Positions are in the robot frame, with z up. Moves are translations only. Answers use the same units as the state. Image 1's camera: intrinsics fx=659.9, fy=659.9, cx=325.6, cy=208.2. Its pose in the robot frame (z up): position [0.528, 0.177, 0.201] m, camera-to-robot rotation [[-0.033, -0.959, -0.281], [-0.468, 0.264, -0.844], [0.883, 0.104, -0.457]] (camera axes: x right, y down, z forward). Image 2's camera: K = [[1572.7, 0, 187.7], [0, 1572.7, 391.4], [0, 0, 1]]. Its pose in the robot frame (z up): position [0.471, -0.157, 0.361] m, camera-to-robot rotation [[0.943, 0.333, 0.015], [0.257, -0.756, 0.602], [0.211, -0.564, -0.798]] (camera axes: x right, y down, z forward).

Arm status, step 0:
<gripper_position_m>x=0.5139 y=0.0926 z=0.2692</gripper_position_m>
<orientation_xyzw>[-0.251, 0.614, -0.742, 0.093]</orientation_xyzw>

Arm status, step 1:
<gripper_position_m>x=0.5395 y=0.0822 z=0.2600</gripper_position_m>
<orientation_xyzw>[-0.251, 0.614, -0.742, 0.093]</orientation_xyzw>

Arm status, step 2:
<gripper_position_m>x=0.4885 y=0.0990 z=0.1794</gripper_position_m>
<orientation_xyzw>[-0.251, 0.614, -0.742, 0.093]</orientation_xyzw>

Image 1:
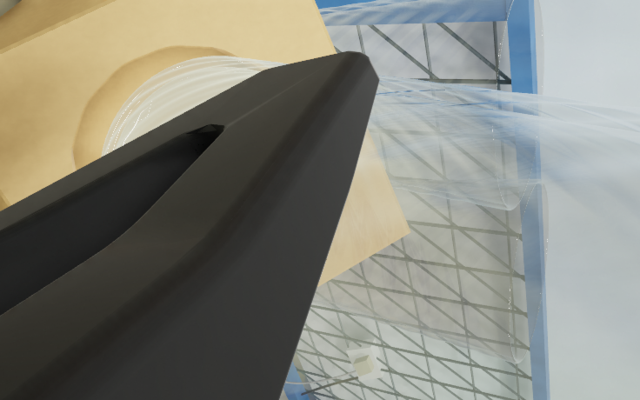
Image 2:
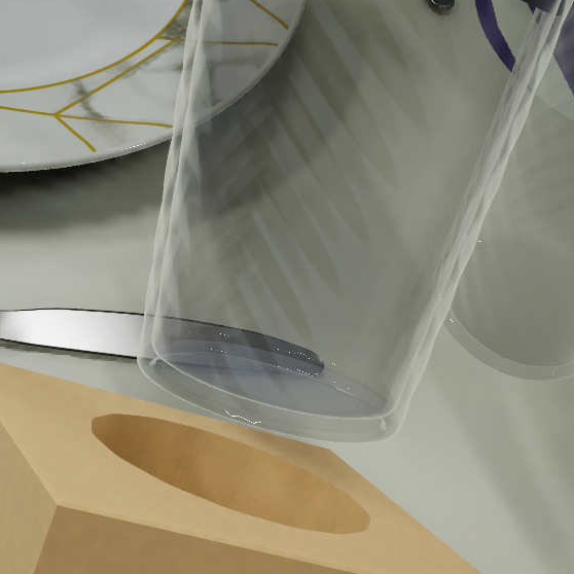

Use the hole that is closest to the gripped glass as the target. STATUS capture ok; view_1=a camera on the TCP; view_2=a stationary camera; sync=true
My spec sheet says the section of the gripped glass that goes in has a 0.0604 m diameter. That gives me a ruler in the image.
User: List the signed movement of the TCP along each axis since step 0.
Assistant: x=-0.0254 y=0.0064 z=-0.0898
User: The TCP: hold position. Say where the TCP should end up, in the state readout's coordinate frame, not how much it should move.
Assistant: x=0.4885 y=0.0990 z=0.1794
